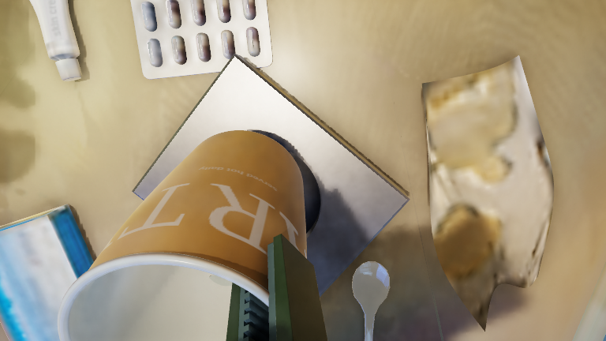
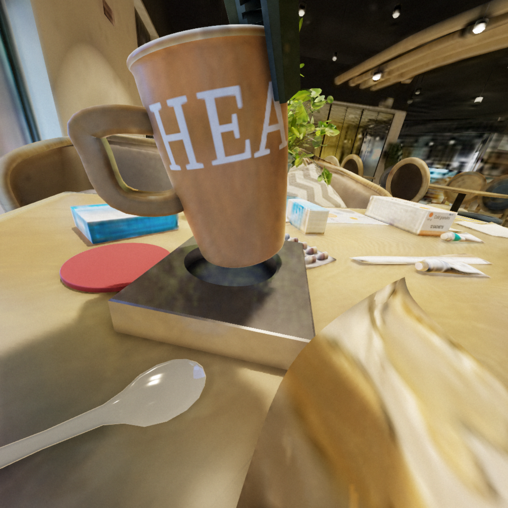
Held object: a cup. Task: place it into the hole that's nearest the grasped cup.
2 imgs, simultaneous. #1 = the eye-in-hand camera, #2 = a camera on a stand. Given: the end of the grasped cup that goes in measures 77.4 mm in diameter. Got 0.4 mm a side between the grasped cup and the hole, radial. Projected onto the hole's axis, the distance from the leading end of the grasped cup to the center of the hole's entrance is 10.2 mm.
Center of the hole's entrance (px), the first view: [262, 201]
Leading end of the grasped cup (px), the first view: [245, 183]
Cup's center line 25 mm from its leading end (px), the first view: [237, 203]
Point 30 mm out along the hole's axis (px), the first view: [254, 214]
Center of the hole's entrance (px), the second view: [231, 260]
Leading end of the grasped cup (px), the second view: [243, 243]
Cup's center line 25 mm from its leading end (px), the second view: [238, 218]
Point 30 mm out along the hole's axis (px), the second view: [234, 227]
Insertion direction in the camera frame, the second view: [-0.11, 0.90, 0.42]
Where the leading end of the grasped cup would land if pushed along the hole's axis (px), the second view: [242, 253]
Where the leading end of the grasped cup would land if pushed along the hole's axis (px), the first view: [248, 179]

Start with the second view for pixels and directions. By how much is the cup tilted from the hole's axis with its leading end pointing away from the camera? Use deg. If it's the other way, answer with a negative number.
8

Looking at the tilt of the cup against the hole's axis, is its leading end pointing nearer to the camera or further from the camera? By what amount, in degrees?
8° further

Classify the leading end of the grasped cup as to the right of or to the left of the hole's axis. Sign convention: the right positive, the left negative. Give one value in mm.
9

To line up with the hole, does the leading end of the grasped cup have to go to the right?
No

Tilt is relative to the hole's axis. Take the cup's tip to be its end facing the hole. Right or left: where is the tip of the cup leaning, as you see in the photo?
right

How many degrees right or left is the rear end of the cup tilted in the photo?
14° left.

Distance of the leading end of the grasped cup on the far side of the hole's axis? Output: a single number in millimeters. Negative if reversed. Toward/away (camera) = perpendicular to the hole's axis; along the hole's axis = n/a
16

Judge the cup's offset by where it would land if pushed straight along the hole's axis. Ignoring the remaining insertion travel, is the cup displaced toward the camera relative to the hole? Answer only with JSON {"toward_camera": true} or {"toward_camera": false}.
{"toward_camera": false}

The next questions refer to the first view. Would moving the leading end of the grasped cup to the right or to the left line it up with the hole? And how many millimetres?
10 mm right

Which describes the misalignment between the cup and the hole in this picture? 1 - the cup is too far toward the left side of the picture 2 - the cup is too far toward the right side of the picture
1
